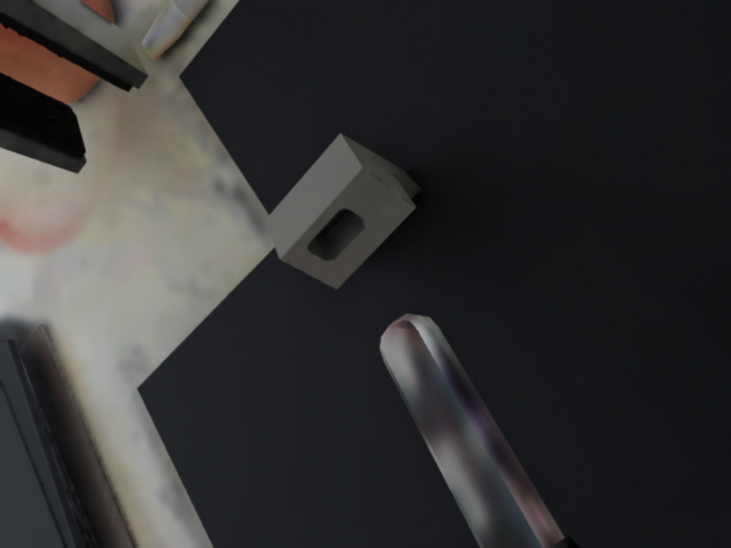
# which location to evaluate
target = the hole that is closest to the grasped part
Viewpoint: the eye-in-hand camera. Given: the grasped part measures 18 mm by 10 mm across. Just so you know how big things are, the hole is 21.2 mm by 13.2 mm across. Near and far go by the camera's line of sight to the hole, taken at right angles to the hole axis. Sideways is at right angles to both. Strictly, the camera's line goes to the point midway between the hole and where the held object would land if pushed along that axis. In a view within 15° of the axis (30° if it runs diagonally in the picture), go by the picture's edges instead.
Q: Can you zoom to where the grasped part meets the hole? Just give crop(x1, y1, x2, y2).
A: crop(30, 108, 470, 548)
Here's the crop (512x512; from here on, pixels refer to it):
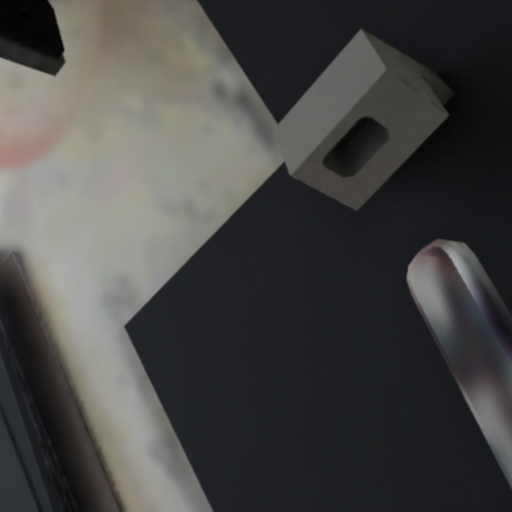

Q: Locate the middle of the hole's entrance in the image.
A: [356, 148]

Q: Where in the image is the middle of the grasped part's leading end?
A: [429, 250]

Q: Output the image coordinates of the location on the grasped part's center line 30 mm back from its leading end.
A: [486, 352]

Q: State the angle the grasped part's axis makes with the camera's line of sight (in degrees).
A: 64°

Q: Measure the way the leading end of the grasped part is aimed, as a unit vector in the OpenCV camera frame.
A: [-0.41, -0.75, 0.52]

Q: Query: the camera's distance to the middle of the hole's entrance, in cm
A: 20.6 cm

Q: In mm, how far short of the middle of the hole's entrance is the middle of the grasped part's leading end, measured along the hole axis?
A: 47 mm

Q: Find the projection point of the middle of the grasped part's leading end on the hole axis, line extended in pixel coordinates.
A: [409, 254]

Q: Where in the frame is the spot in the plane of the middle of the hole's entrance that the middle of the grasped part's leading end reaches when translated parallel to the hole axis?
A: [374, 146]

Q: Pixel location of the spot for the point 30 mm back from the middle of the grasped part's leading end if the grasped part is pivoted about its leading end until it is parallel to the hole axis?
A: [477, 340]

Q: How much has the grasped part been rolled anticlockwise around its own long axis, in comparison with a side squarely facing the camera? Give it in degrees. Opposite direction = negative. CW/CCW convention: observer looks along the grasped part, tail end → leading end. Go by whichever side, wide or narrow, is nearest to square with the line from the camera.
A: 31

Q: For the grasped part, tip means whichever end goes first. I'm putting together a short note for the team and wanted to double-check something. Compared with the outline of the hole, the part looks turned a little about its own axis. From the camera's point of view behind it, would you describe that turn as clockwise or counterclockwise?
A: Counterclockwise

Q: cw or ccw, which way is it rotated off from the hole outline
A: ccw

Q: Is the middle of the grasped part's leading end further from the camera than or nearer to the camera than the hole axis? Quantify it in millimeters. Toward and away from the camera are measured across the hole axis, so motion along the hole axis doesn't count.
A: further, 2 mm

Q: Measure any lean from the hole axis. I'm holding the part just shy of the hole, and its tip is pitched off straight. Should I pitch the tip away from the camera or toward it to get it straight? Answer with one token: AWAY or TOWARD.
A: AWAY

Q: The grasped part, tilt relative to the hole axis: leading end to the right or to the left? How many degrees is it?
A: left, 1°
